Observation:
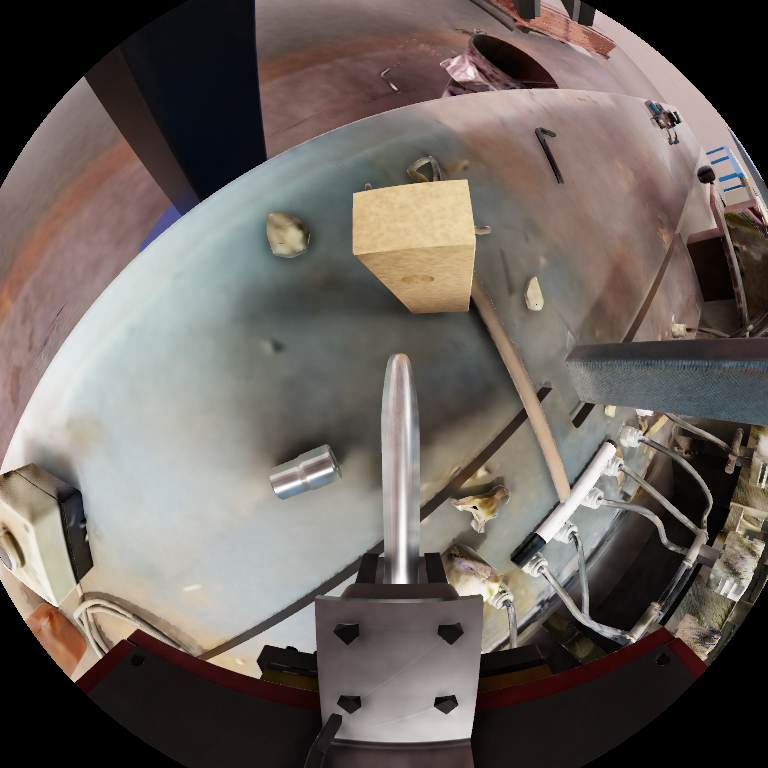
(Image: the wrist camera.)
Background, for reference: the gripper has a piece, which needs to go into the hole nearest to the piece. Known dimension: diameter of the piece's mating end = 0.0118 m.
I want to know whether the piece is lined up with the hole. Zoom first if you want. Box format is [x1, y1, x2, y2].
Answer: [280, 230, 550, 500]
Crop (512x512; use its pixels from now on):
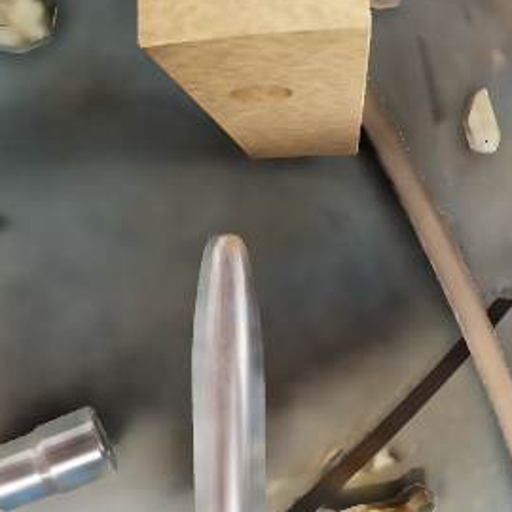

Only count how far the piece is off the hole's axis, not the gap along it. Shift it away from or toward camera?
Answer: Toward

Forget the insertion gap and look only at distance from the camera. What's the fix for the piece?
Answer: Move it toward the camera.

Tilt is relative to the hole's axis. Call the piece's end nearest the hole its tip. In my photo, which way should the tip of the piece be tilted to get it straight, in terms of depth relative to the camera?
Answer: Toward the camera

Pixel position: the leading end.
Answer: (225,235)

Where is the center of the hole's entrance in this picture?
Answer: (261,94)

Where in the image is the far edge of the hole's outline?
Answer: (260,102)

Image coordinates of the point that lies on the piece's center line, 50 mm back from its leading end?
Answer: (228,480)

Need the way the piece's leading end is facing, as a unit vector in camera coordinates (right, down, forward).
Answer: [-0.01, -1.00, 0.04]

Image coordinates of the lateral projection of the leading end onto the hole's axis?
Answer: (266,234)

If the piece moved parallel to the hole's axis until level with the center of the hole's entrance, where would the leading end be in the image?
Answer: (221,98)

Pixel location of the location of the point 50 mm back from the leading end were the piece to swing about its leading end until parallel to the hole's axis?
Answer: (229,472)
